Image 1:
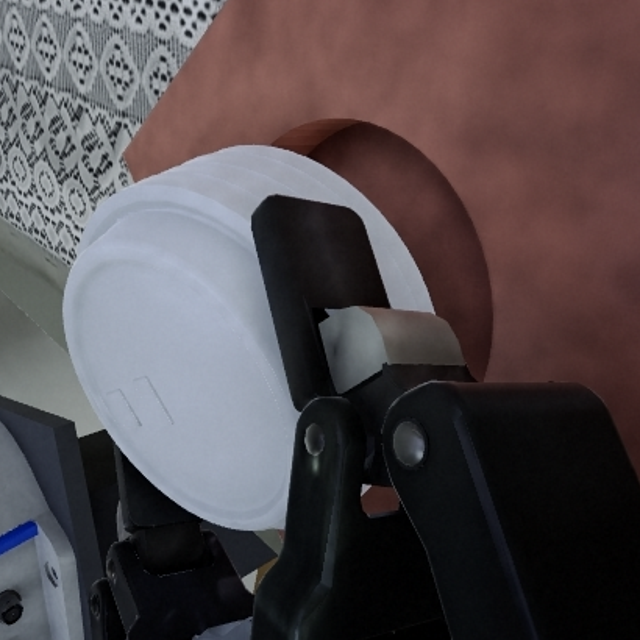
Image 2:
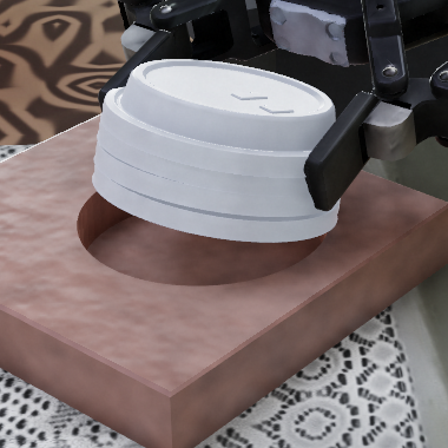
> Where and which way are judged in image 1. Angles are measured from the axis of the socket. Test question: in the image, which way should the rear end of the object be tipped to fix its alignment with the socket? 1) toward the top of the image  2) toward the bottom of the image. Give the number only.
1
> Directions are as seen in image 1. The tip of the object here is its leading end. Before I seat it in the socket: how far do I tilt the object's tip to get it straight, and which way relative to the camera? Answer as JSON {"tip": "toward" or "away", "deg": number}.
{"tip": "toward", "deg": 3}
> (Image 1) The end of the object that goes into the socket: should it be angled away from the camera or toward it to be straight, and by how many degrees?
Toward the camera, 3°
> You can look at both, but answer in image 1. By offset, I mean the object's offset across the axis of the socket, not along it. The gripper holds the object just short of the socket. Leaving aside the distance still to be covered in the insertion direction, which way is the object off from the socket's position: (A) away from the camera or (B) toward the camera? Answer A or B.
A
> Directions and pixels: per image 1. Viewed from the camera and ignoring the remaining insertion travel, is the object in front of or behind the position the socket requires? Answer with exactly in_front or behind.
behind
